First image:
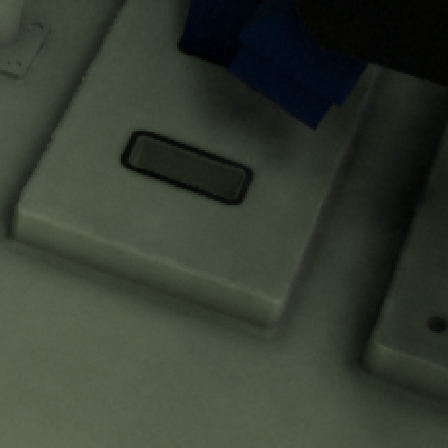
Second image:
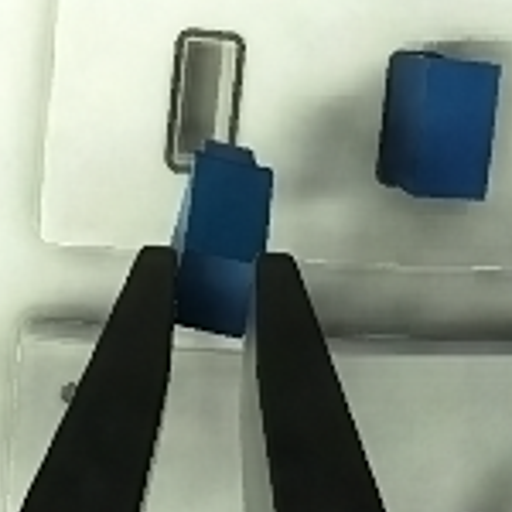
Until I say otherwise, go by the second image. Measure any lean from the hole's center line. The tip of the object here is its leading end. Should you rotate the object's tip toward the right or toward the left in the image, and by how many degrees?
Toward the left, 7°

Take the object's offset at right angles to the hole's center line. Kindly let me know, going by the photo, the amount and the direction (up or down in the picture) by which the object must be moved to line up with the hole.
Up, 11.8 mm

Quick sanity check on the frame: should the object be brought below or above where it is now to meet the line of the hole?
Above

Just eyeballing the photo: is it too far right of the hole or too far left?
It's too far left.

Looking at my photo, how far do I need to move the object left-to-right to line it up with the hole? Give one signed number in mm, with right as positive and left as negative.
+2.3 mm

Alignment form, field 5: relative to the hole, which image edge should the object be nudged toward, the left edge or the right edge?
Right edge

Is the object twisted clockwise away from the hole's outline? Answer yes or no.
Yes

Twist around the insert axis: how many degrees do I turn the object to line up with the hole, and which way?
8°, counterclockwise

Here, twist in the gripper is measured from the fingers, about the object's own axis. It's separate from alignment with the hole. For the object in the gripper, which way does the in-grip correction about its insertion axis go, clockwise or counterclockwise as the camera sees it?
counterclockwise

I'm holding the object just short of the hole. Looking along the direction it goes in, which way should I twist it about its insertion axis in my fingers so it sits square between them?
Counterclockwise

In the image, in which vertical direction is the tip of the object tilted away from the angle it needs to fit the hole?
Up

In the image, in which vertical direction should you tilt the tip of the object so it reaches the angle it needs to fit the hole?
Down

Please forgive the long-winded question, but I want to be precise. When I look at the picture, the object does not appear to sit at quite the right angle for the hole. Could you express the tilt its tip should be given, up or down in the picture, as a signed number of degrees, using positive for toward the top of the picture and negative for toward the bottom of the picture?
-12°
